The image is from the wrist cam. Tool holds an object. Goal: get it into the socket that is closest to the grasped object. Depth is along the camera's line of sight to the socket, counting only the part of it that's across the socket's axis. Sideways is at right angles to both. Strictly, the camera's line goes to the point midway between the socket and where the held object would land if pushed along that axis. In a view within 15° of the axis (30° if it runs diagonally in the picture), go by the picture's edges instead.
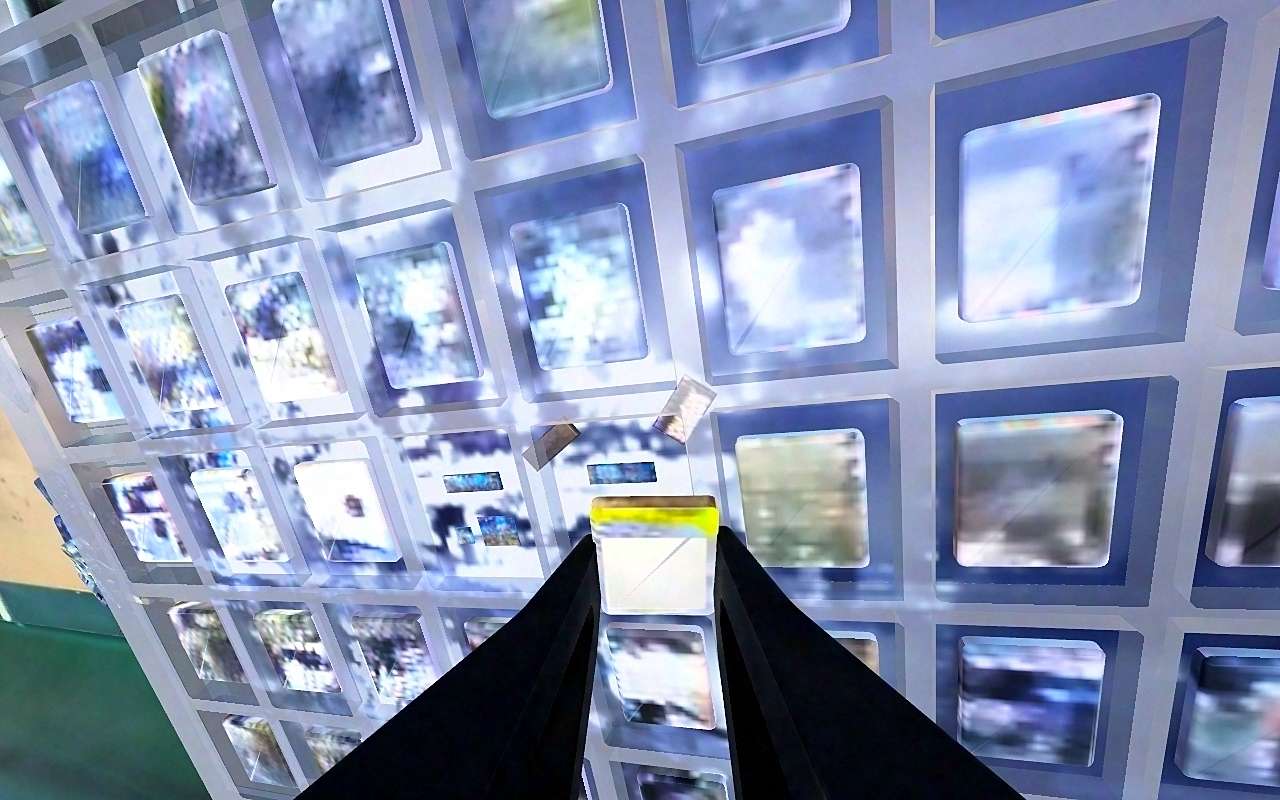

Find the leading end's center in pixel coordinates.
x=656, y=549
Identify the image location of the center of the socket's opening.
x=619, y=512
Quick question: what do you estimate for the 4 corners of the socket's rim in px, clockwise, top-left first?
x=529, y=426, x=681, y=414, x=708, y=597, x=568, y=593
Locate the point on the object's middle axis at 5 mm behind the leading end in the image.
x=656, y=566
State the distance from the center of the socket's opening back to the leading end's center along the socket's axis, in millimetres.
5.8
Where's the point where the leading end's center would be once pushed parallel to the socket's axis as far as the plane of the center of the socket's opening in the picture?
x=661, y=535
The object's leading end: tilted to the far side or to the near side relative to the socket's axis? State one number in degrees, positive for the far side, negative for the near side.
-7
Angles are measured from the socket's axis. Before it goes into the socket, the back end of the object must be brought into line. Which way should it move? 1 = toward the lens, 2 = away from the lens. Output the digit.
1
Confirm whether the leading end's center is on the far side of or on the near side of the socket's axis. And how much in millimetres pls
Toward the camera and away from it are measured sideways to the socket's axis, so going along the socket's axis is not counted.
0.7 mm to the far side
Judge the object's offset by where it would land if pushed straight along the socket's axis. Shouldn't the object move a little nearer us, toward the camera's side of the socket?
Yes
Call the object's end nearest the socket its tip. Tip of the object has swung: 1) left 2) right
1
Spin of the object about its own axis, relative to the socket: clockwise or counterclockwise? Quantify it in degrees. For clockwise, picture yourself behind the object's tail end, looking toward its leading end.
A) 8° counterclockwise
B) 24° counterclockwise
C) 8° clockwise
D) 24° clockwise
C
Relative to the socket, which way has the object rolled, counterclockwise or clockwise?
Clockwise
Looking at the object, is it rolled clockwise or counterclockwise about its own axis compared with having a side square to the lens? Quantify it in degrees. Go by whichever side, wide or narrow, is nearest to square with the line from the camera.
3° counterclockwise
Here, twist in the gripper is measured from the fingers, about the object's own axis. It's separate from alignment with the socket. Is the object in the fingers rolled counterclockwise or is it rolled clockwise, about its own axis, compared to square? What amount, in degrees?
1° counterclockwise
